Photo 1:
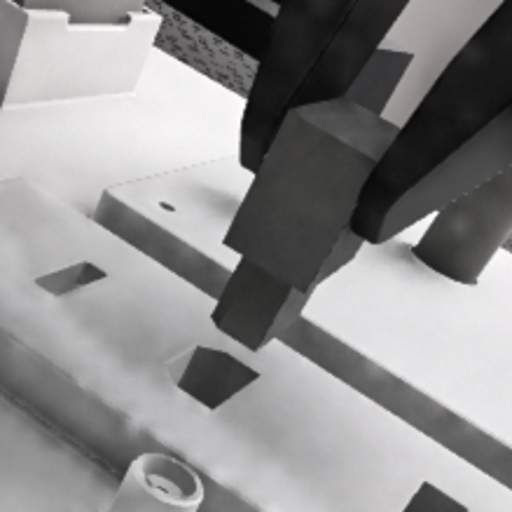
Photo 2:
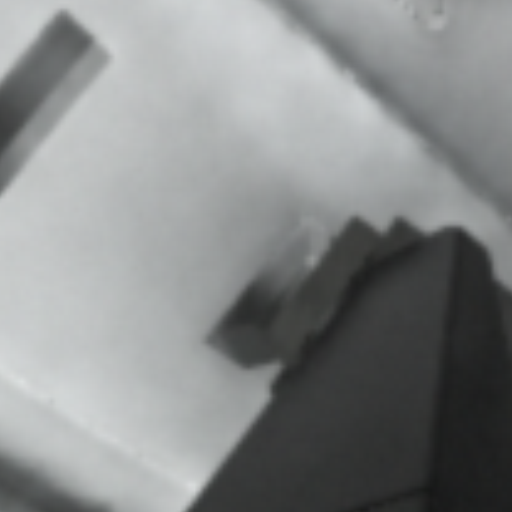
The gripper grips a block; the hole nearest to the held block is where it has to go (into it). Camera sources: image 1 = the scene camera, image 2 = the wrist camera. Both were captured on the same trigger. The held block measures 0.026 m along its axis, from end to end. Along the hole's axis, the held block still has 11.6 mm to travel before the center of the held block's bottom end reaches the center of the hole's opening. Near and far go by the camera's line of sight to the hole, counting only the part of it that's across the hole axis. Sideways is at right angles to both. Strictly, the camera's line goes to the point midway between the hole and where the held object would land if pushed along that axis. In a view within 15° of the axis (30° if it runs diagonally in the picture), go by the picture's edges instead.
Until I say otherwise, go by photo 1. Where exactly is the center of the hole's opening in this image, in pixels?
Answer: (210, 372)
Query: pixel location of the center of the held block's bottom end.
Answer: (252, 320)
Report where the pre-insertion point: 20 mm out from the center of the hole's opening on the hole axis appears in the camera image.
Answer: (278, 248)
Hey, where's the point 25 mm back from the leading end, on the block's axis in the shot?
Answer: (354, 137)
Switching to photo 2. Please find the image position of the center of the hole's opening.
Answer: (285, 301)
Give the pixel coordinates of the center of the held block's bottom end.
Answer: (333, 296)
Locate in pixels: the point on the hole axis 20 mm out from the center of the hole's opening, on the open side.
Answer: (357, 374)
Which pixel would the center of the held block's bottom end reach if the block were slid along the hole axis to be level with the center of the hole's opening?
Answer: (293, 259)
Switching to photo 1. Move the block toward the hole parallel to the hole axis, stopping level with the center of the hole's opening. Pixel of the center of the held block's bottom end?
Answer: (212, 390)
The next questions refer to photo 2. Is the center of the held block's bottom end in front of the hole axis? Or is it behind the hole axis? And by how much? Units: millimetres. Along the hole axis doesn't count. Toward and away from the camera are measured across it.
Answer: in front, 3.1 mm
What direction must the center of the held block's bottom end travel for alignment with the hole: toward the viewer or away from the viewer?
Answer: away
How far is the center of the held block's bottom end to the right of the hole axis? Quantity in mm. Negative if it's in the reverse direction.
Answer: 4.1
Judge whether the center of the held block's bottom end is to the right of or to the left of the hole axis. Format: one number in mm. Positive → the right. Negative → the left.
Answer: 4.1
